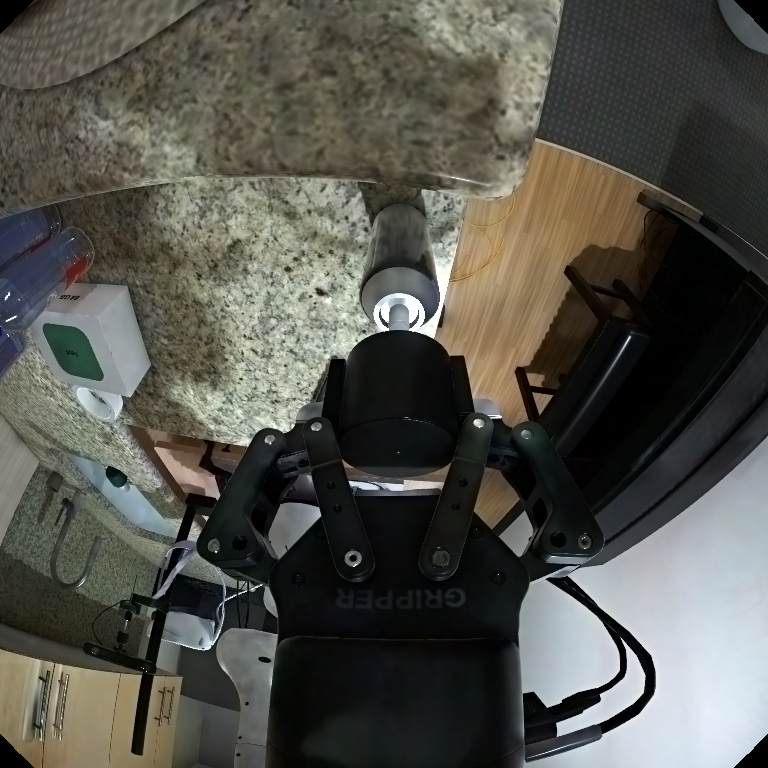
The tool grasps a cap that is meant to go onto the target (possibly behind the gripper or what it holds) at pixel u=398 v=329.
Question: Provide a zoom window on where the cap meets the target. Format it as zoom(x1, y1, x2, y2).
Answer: zoom(330, 300, 500, 470)
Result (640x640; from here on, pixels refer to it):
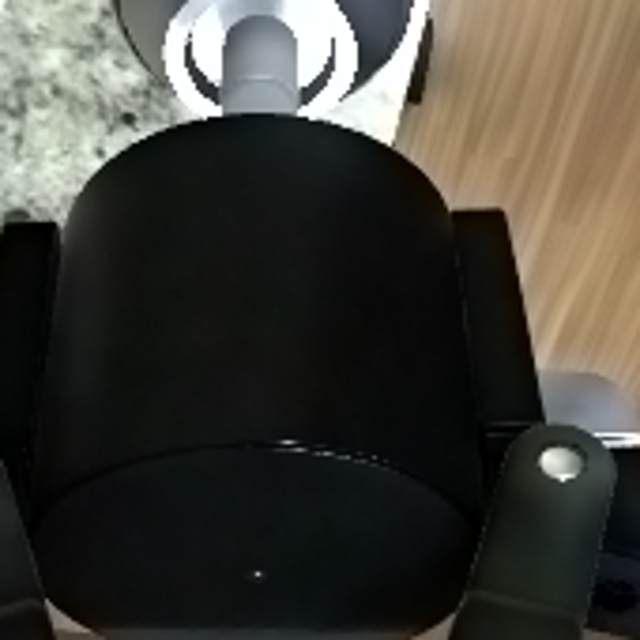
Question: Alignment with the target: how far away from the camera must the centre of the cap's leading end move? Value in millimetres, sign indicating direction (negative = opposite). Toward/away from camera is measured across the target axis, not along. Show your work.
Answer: Leading end at x=260, y=258, target at x=259, y=109
Gap along the axis ≈ 32.2 mm
Pushed straight on, it lands at x=262, y=112
Its miss has a component of 2.6 px further from the camera
Scale that way ≈ 5.43 px/mm
Offset = 2.6 / 5.43 = 0.5 mm
=> -0.5
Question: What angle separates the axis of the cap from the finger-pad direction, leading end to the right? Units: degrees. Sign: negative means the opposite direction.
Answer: 1
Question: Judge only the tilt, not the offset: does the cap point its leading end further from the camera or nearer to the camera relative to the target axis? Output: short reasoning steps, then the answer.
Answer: If it were straight, the cap would be seen about 42° from end-on
It's seen about 48° from end-on
Its tail end leans 48 - 42 = 6° further from the camera, so its leading end points nearer to the camera
=> Nearer
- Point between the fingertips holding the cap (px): x=258, y=259
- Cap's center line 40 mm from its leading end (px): x=254, y=524
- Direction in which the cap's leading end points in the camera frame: [0.04, -0.77, 0.64]
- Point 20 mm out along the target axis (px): x=257, y=195
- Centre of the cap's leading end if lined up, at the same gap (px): x=256, y=255
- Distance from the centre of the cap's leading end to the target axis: 0.7 mm
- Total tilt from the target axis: 6°
